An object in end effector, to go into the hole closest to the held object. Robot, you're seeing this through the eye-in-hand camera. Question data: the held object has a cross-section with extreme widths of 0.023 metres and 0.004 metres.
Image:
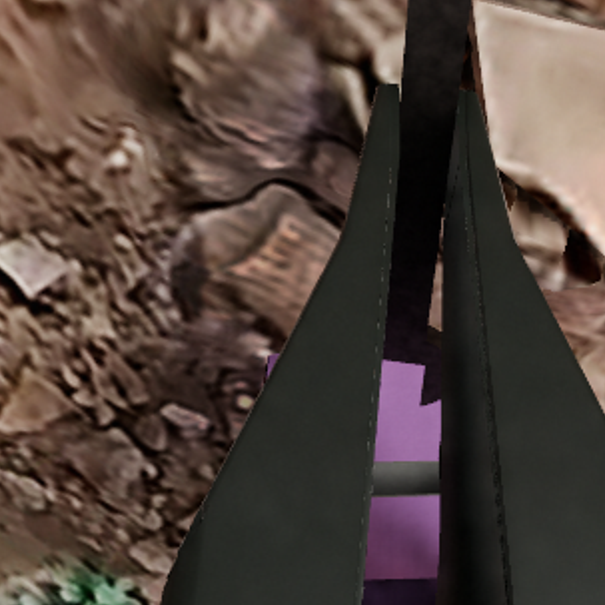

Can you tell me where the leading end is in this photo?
[396, 394]
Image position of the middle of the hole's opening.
[383, 479]
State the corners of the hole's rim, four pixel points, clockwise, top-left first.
[320, 464], [444, 462], [448, 493], [319, 496]
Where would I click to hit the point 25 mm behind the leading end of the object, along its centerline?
[405, 315]
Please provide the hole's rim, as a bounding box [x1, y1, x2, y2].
[319, 462, 448, 496]
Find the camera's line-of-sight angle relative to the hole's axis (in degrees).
44
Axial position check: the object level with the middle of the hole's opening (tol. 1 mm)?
no
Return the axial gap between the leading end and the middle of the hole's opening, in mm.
22.9
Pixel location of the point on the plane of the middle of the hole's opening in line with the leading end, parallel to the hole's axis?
[394, 478]
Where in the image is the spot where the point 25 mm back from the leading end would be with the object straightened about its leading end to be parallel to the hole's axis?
[399, 294]
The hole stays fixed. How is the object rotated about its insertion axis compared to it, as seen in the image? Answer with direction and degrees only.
clockwise 8 degrees
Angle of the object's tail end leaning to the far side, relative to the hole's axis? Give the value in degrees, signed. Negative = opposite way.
-13
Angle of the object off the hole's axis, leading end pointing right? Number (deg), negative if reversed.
-3
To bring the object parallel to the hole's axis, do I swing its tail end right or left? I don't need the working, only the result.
left
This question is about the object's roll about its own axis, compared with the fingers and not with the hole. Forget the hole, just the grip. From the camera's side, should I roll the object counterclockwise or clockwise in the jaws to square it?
counterclockwise
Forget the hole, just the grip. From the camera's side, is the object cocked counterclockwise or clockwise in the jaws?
clockwise
